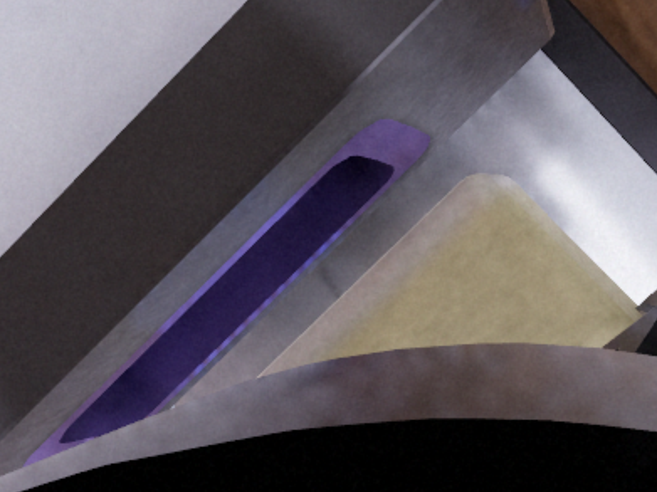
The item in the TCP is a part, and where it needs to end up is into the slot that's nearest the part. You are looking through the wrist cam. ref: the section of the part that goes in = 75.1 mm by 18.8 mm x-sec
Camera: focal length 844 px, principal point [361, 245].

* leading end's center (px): [348, 296]
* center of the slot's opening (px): [231, 302]
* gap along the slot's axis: 13 mm
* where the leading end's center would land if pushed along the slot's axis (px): [306, 248]
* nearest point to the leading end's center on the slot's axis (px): [271, 353]
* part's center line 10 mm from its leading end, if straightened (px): [381, 336]

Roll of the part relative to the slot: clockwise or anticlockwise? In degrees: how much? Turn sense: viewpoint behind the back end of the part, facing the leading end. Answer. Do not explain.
0 deg

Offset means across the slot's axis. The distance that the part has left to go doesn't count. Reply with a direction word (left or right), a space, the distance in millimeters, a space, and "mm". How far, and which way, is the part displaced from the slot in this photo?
right 18 mm

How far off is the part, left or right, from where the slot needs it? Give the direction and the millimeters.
18 mm right

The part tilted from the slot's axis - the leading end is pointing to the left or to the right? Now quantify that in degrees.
left, 1 deg

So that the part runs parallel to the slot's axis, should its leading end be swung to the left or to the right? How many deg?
right, 1 deg

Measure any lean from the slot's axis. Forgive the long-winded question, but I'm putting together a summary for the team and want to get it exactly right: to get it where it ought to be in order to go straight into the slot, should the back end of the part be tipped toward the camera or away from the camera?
Toward

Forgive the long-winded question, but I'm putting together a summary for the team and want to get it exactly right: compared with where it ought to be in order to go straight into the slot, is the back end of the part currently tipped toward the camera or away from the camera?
Away
